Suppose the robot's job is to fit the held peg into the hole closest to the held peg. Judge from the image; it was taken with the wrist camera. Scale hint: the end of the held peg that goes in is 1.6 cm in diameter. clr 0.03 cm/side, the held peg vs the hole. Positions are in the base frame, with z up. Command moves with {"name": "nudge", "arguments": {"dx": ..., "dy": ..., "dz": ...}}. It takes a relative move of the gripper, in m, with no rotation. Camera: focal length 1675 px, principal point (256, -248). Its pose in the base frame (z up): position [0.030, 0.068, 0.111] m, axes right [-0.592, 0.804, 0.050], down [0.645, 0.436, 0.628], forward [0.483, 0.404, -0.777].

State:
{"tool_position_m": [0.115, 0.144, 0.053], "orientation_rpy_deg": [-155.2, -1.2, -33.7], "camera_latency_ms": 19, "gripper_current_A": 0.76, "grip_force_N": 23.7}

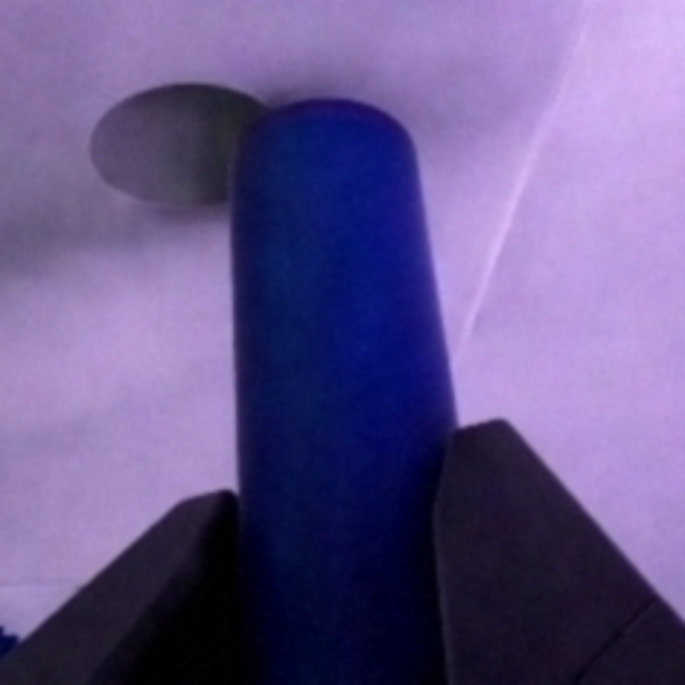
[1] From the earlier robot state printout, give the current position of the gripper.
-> [0.115, 0.144, 0.053]

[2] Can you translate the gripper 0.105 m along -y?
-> {"name": "nudge", "arguments": {"dx": 0.000, "dy": -0.105, "dz": 0.000}}

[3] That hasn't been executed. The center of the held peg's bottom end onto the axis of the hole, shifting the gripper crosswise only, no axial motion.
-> {"name": "nudge", "arguments": {"dx": 0.008, "dy": -0.008, "dz": 0.000}}
